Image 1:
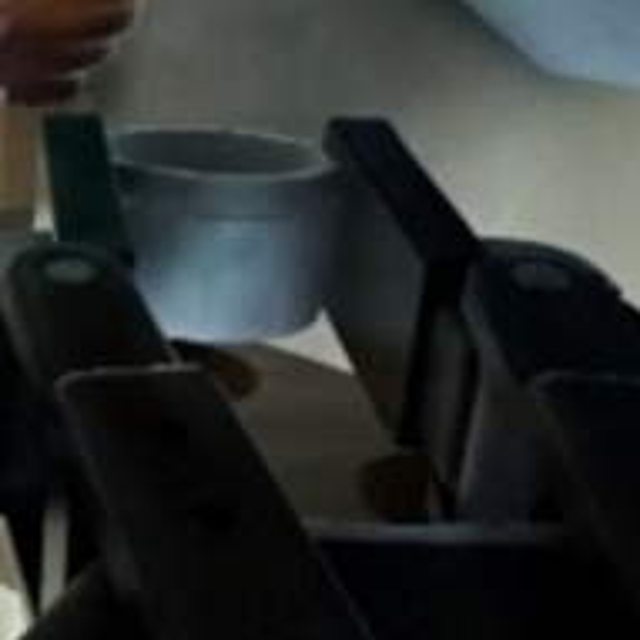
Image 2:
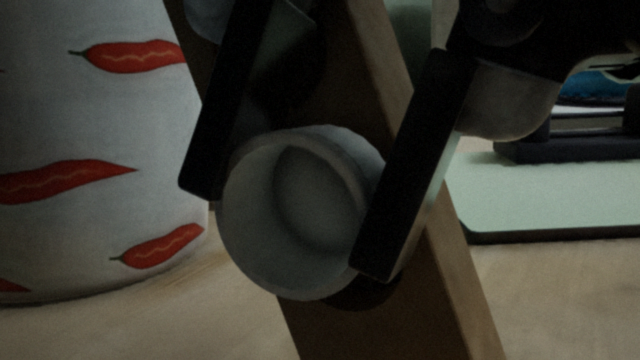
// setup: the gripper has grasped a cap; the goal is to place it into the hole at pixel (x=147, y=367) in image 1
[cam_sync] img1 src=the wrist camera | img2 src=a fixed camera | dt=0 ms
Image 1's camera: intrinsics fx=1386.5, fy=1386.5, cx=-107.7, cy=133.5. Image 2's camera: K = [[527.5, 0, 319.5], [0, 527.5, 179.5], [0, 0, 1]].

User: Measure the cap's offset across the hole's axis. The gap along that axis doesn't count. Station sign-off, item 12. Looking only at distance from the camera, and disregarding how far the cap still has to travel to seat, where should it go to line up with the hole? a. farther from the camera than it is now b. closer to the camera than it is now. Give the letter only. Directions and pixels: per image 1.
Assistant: a
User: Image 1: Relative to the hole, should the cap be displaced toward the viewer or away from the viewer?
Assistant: Away from the viewer
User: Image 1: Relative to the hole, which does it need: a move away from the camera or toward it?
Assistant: away
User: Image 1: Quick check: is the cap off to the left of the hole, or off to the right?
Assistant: It's off to the right.
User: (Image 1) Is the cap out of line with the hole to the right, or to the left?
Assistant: right
